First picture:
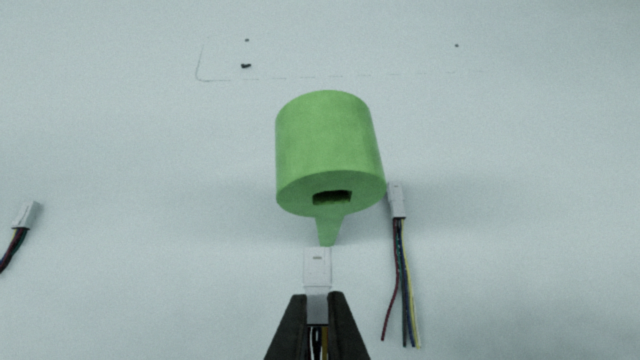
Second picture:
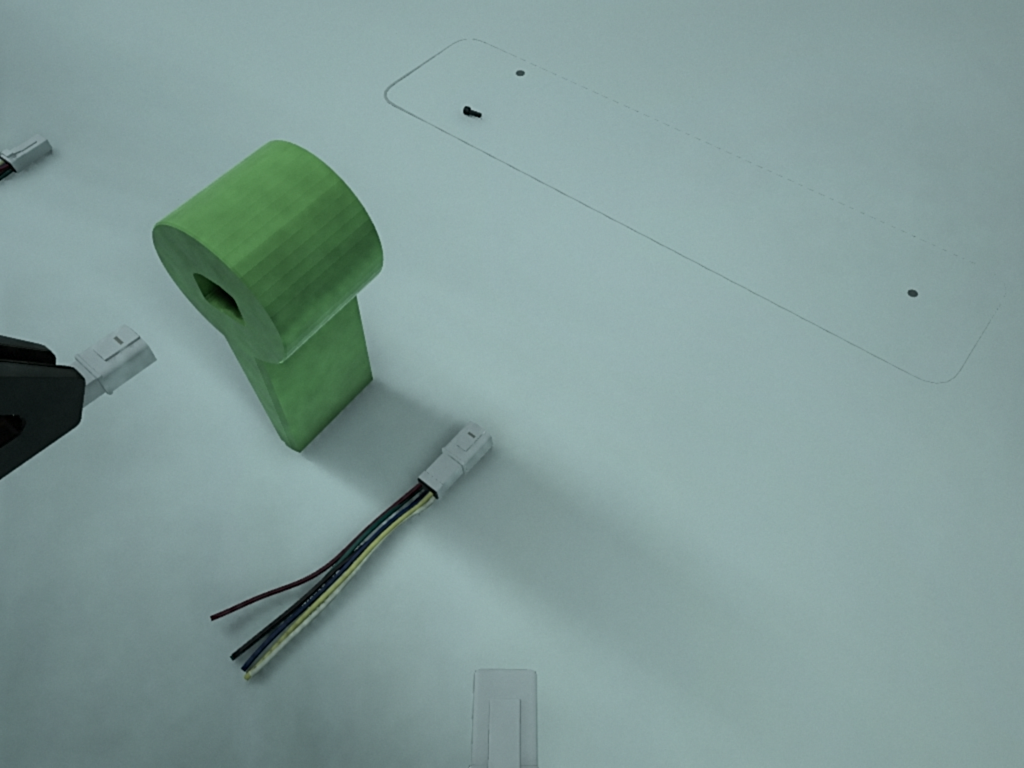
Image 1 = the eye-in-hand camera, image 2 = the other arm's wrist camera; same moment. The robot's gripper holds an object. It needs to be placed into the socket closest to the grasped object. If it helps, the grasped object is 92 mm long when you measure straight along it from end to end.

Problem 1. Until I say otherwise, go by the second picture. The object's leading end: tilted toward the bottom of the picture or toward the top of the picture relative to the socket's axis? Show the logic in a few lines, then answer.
Leading end at (141,340)
10 mm back along its center line: (105,363)
If it were straight, that would be at (108,366)
The difference has a component of 4.2 px toward the top of the picture
At about 4.29 px/mm, that's 4.2 / 4.29 = 1.0 mm
Its back end leans asin(1.0 / 10) = 6° that way, so its leading end points toward the bottom of the picture
Answer: Down
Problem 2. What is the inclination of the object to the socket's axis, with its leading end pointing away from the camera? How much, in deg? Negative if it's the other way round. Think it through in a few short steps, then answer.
If it were straight, the object would be seen about 79° from end-on
It's seen about 83° from end-on
Its back end leans 83 - 79 = 4° further from the camera, so its leading end points nearer to the camera
Answer: -4
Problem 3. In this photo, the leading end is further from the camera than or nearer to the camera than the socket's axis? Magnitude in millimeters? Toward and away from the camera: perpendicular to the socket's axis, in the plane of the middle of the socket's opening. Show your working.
The second picture: leading end at (141,340), socket at (218,297)
The first picture: leading end at (317,249), socket at (331,197)
Let g be the gap along the axis, d the offset away from the second picture's camera, and s the offset downward in the second picture
s ≈ -3.8 mm
In the second picture it looks 21.4 mm out along the axis: 0.96 g + 0.29 d = 21.4
In the first picture it looks -8.0 mm across the axis (right is positive): -0.74 d + 0.67 s = -8.0
Solving: g = 20.1 mm, d = 7.4 mm
Answer: 7.4 mm further
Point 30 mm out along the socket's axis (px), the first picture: (340,271)
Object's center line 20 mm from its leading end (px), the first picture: (315,304)
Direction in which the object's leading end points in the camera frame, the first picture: [0.04, -0.88, 0.48]
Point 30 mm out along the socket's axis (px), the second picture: (124,374)
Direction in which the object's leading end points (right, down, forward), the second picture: [0.68, -0.60, 0.42]
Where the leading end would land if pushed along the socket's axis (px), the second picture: (201,291)
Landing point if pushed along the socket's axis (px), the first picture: (313,202)
